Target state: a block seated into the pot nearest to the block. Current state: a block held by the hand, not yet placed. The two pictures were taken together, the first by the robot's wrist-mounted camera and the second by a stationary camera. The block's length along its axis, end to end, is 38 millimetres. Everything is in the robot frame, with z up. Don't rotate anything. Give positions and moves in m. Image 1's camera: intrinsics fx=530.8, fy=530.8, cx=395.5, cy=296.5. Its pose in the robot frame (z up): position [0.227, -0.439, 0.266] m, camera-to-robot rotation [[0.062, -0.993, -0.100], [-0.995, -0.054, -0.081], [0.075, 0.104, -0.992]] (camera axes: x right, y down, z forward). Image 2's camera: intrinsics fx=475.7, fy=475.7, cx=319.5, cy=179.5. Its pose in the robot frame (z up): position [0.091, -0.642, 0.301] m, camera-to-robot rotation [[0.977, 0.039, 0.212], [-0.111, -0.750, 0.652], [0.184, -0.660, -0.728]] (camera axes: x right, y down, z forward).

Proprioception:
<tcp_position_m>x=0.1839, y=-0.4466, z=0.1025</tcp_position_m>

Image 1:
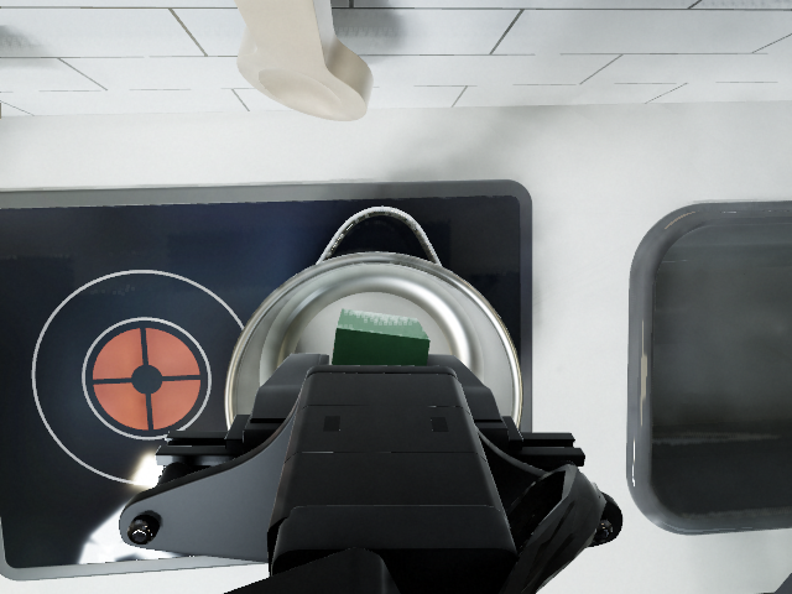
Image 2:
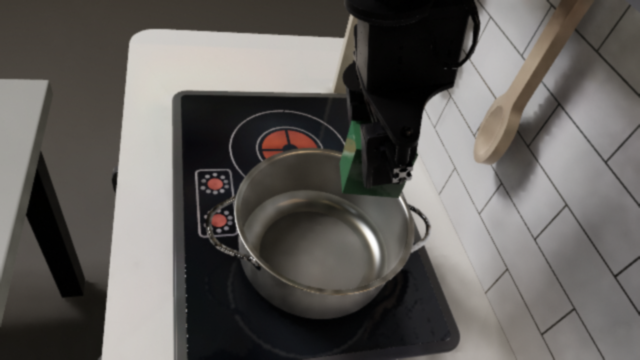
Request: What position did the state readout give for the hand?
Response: x=0.1839, y=-0.4466, z=0.1025
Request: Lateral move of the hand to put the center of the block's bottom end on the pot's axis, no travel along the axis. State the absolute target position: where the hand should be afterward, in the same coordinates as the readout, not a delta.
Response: x=0.1617, y=-0.4506, z=0.1025
